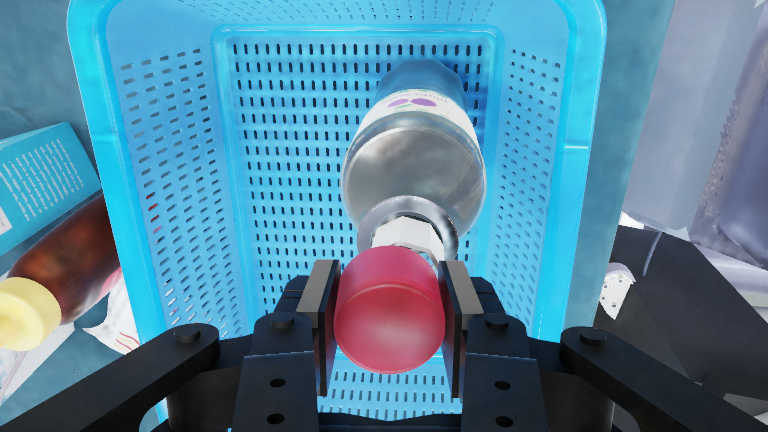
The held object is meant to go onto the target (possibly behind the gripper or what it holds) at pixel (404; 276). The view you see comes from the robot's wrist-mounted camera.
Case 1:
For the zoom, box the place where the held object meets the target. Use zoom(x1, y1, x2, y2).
zoom(290, 190, 500, 400)
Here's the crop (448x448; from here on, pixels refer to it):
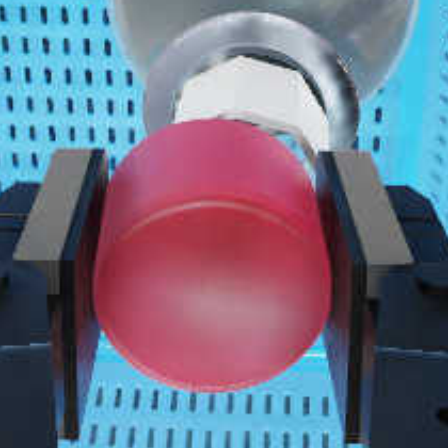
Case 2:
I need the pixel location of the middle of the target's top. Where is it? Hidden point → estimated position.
[243, 185]
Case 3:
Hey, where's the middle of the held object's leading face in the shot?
[210, 215]
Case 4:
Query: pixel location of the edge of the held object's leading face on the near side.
[219, 118]
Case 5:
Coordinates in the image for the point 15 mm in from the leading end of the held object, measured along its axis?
[211, 274]
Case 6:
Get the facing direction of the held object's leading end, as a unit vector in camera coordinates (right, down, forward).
[-0.01, -0.37, 0.93]
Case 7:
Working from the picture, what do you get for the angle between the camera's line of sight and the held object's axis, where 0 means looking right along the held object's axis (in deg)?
29
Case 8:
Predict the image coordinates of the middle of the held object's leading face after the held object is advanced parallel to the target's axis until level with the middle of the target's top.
[212, 198]
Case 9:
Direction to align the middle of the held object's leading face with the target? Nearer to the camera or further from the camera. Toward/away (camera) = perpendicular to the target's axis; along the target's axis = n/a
Nearer
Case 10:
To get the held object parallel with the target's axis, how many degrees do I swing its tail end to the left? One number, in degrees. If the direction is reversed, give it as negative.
5
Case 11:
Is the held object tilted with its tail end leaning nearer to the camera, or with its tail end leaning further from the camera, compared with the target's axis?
Nearer
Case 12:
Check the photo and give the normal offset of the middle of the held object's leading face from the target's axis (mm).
5.0
